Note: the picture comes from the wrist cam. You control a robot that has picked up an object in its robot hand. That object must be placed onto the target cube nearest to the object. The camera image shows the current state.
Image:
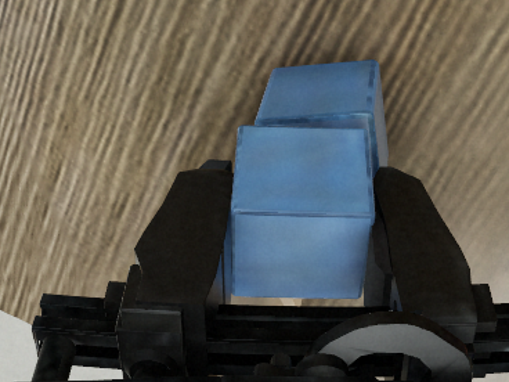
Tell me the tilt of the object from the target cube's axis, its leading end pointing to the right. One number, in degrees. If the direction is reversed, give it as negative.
-9

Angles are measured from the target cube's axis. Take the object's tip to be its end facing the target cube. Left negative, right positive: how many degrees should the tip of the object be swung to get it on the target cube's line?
9°

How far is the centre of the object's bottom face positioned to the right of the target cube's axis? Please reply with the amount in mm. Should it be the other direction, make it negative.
-4.7

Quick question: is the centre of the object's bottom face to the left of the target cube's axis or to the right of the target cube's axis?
Left

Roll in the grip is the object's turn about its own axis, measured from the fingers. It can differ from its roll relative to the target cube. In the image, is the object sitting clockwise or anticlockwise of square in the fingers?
clockwise

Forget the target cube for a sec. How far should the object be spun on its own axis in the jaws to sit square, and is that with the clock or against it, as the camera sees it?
2 degrees against the clock

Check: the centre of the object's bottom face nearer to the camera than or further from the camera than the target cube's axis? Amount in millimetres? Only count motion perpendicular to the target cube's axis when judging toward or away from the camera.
Nearer, 3.5 mm

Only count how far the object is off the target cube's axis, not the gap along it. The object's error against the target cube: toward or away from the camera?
Toward

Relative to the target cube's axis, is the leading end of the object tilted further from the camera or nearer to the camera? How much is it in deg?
Nearer, 10°

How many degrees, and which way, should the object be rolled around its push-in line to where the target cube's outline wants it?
12° counterclockwise.

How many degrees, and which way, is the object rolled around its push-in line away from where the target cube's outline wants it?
12° clockwise.
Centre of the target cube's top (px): (320,170)
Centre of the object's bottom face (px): (300,171)
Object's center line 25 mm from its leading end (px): (299,253)
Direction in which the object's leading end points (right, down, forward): [0.01, -0.53, 0.85]
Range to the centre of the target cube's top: 22.1 cm
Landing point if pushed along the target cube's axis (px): (303,155)
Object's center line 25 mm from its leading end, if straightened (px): (285,236)
